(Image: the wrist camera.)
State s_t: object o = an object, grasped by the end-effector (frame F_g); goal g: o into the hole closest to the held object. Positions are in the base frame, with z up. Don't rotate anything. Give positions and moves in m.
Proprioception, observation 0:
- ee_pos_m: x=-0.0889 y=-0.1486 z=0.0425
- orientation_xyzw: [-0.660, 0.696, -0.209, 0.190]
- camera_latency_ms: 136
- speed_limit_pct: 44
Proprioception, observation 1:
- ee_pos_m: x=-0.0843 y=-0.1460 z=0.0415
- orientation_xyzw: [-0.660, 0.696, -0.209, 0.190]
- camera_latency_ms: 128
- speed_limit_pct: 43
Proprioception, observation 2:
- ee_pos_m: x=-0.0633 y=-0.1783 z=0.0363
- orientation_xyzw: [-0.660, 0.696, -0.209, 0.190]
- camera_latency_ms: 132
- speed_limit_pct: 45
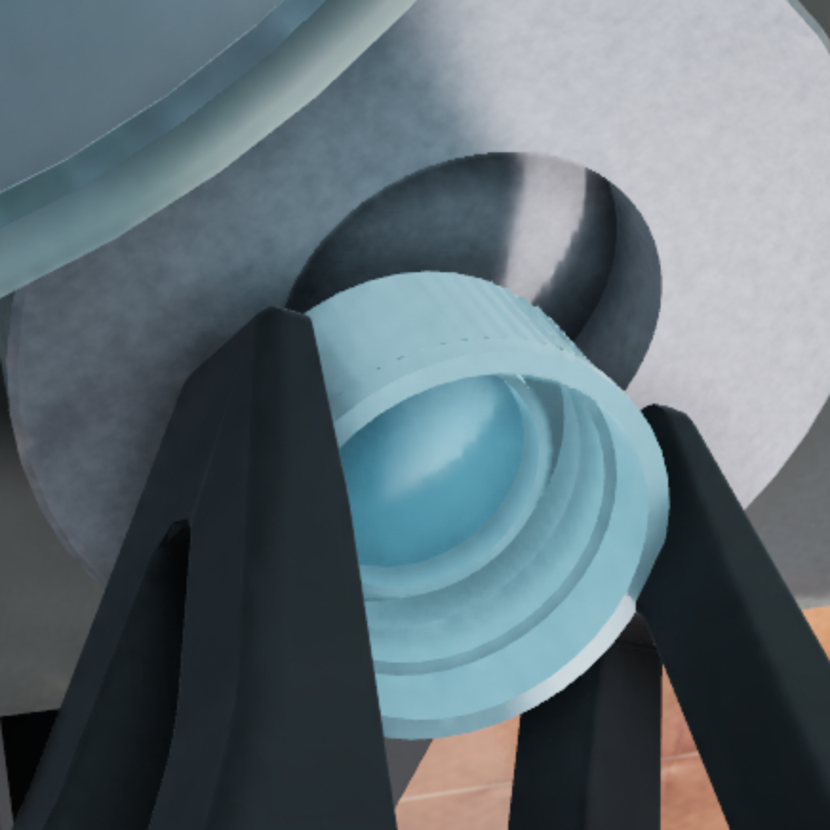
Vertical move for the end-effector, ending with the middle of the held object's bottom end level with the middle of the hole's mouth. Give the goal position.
x=-0.0633 y=-0.1783 z=0.0331
